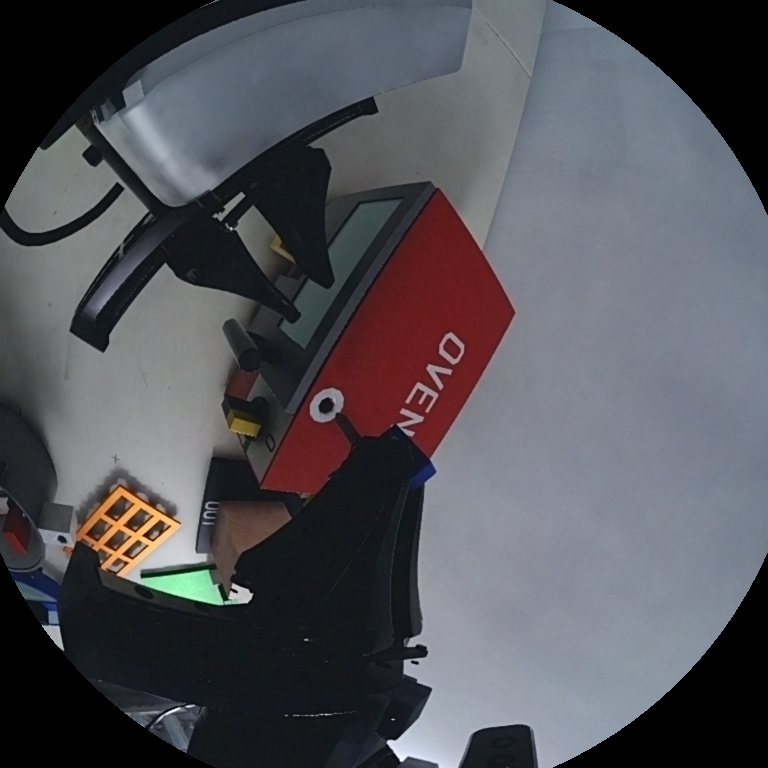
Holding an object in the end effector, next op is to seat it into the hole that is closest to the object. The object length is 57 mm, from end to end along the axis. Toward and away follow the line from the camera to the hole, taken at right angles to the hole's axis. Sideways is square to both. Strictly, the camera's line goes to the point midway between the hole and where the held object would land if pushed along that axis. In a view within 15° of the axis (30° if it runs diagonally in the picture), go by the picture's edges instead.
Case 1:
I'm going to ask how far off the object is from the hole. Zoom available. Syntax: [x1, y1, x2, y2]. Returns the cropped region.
[300, 360, 400, 460]
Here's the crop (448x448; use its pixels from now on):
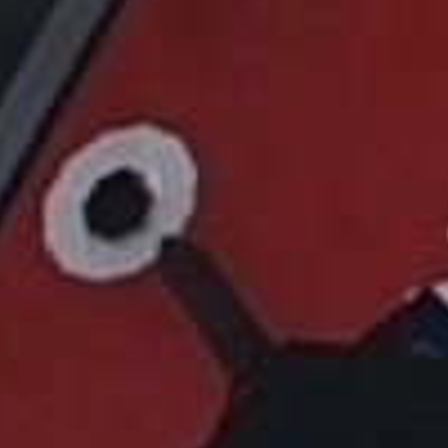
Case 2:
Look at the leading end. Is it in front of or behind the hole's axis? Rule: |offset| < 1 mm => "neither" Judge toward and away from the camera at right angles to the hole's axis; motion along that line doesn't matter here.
neither
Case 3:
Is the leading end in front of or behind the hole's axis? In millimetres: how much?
In front, 0.4 mm
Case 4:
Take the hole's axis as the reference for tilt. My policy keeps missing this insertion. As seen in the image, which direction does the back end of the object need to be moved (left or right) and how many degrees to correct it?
Right, 7 degrees
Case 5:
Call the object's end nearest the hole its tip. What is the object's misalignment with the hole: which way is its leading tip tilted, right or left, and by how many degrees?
Right, 7 degrees
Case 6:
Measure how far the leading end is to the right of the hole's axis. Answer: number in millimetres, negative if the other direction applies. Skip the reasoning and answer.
+0.8
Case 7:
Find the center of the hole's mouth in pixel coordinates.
(121, 204)
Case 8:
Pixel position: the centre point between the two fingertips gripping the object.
(433, 417)
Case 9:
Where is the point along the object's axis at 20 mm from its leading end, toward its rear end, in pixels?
(242, 350)
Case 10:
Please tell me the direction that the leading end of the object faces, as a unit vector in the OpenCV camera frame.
[-0.50, -0.47, 0.73]
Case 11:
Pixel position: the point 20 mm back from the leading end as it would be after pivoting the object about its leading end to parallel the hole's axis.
(263, 337)
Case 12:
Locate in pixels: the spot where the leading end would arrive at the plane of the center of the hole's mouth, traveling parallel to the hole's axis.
(124, 198)
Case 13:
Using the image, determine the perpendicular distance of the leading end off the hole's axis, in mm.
0.9 mm
